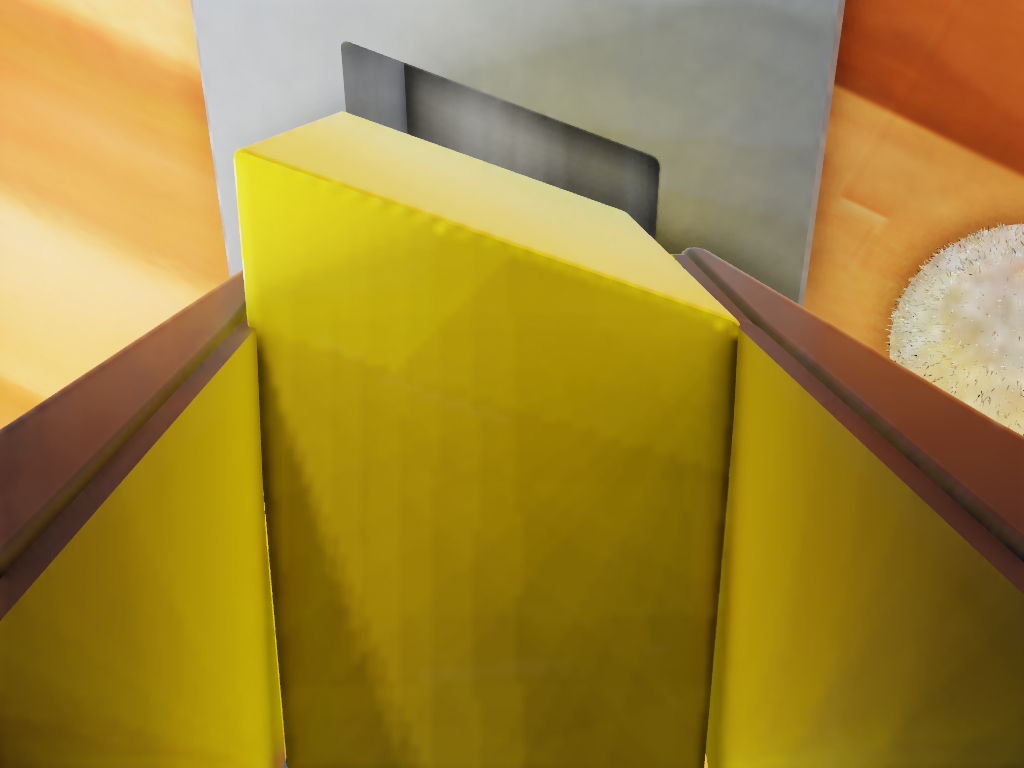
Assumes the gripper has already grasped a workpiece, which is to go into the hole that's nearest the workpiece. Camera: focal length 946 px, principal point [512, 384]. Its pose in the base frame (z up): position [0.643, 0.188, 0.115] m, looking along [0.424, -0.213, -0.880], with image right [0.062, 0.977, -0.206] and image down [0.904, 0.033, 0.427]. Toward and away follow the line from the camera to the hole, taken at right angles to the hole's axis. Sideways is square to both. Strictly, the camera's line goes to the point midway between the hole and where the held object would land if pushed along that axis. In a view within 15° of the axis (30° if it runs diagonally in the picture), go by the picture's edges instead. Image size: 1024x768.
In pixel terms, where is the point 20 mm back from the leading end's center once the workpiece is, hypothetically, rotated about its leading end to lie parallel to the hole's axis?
[430, 464]
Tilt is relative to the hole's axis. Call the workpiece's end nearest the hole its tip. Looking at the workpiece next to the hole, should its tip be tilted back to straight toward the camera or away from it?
Its tip should be tilted back toward the camera.
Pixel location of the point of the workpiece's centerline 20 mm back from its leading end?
[491, 438]
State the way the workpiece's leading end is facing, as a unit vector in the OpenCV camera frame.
[-0.04, -0.32, 0.95]
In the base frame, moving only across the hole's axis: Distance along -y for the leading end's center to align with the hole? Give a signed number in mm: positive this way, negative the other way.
-0.2
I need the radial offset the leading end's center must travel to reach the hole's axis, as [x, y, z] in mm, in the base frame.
[-3.5, 0.2, 0.0]
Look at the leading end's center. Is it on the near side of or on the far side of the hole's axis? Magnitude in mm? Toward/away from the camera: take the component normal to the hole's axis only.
3.0 mm to the far side
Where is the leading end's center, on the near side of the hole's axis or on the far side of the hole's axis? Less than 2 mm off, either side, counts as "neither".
far side
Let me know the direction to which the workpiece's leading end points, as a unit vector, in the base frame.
[0.11, -0.25, -0.96]
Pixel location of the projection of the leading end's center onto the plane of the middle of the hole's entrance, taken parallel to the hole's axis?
[501, 337]
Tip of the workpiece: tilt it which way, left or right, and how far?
9° to the right
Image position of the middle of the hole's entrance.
[501, 306]
